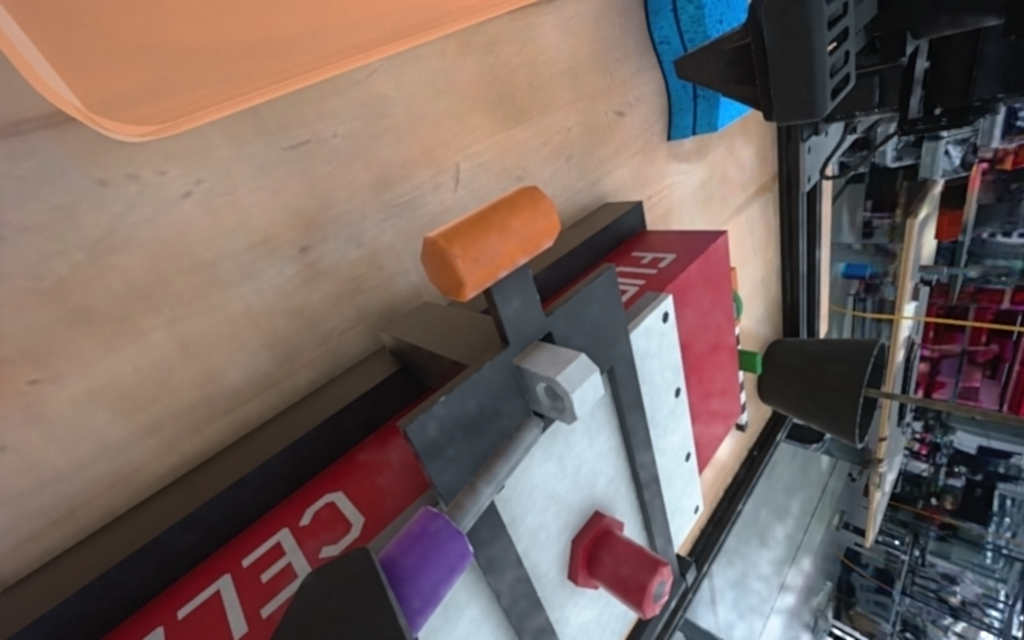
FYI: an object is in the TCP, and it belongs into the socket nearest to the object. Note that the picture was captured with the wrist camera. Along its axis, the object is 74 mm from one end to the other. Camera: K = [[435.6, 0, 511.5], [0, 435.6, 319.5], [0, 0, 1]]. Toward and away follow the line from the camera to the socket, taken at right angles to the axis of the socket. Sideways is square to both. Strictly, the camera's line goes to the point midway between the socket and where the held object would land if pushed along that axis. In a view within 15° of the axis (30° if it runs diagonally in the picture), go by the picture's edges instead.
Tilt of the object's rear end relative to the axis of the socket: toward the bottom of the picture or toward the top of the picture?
Down

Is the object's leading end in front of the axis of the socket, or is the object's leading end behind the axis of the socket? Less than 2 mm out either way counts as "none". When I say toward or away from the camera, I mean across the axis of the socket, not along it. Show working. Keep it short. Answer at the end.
Leading end at (538, 420), socket at (551, 398)
Gap along the axis ≈ 7.1 mm
Pushed straight in, it lands at (556, 402)
Its miss has a component of 1.2 px toward the viewer
Scale that way ≈ 1.8 px/mm
Offset = 1.2 / 1.8 = 0.7 mm
Answer: none

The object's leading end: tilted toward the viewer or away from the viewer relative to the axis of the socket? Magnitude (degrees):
8 deg away

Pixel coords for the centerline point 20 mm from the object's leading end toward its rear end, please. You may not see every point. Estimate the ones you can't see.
(490, 478)

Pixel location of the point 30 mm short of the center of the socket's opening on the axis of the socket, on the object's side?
(466, 478)

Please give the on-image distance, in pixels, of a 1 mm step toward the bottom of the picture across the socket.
3.9
